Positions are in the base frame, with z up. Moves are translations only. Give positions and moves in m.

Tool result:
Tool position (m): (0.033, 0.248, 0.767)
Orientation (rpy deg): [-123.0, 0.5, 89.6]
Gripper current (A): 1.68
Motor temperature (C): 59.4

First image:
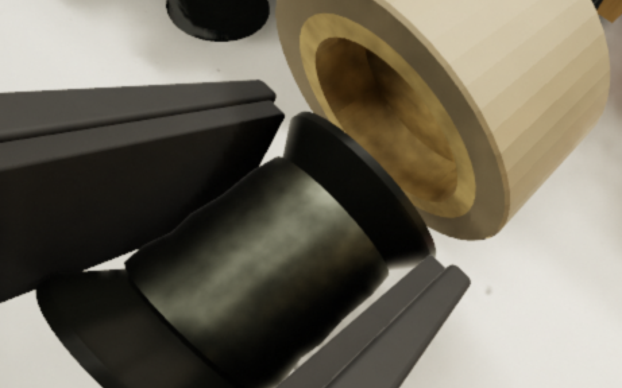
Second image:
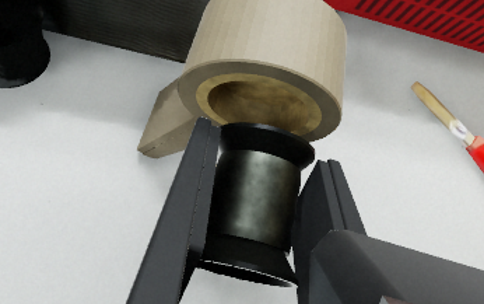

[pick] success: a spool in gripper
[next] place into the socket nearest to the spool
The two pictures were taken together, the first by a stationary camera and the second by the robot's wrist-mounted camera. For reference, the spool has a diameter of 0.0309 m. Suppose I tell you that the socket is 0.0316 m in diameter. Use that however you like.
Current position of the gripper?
(0.033, 0.248, 0.767)
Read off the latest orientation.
[-123.0, 0.5, 89.6]
